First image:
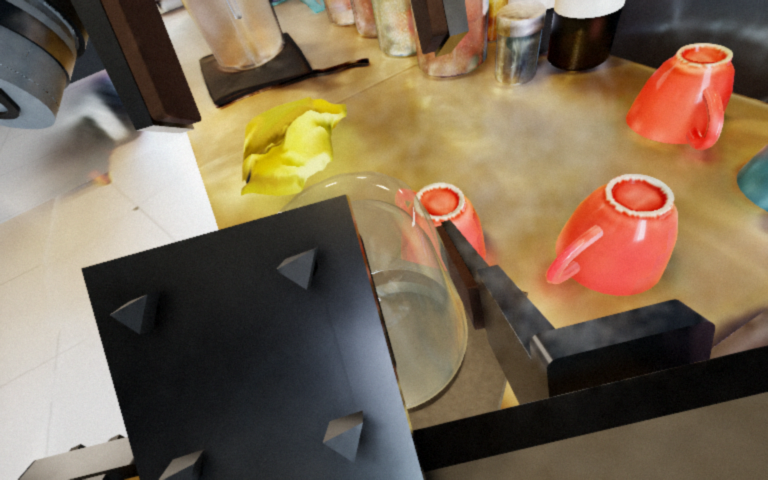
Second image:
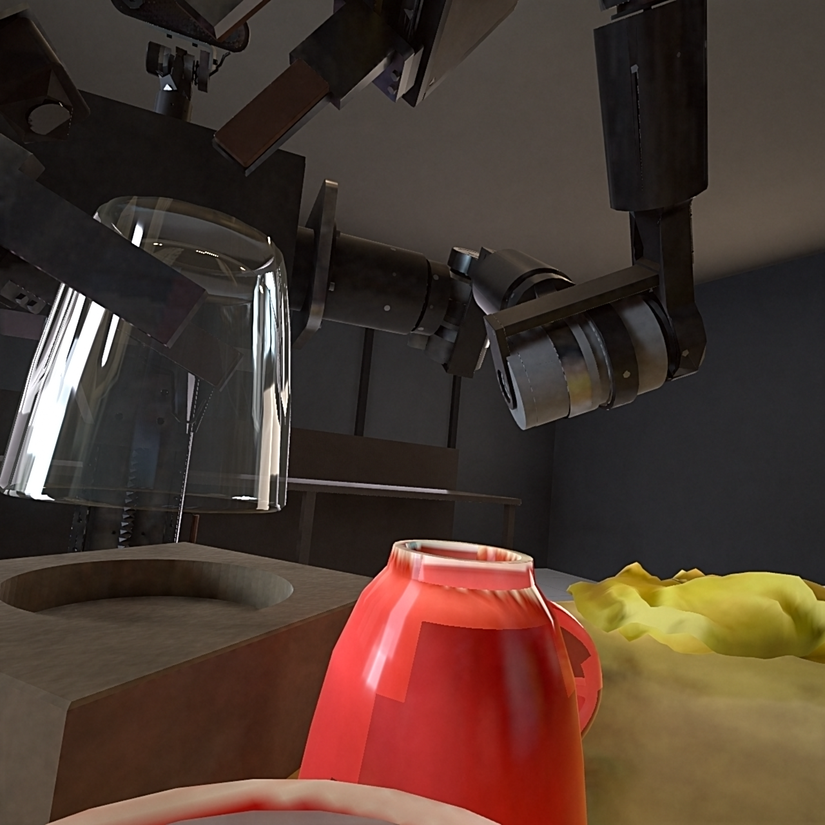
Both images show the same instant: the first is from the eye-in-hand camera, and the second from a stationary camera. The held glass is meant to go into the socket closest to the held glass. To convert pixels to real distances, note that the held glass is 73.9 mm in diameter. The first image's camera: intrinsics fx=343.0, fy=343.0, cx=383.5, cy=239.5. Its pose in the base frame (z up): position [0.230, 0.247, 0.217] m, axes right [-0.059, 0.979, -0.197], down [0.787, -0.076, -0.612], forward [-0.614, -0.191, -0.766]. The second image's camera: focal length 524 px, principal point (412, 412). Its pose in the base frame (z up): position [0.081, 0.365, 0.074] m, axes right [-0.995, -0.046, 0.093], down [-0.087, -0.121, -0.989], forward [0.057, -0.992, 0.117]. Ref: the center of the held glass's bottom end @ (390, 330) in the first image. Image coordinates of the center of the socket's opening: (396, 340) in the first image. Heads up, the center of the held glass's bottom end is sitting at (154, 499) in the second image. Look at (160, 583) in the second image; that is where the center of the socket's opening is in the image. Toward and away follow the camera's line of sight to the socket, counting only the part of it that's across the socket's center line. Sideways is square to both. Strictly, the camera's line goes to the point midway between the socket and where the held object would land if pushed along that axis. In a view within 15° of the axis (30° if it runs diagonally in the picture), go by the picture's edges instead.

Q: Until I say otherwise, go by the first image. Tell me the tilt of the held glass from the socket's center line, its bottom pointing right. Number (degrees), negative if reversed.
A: 0.8

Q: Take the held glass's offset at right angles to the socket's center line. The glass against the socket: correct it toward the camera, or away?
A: away

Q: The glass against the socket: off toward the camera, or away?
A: toward the camera
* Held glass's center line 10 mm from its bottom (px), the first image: (386, 321)
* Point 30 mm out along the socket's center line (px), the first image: (385, 316)
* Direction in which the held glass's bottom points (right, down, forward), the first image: [0.21, 0.61, 0.76]
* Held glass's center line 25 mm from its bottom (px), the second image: (168, 414)
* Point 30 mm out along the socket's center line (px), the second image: (175, 478)
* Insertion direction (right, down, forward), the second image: [-0.09, 0.99, -0.12]
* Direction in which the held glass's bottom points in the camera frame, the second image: [-0.10, 0.99, -0.13]
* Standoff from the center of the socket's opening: 23.6 mm
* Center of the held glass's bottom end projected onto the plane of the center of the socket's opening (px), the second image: (142, 582)
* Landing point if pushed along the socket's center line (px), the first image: (398, 348)
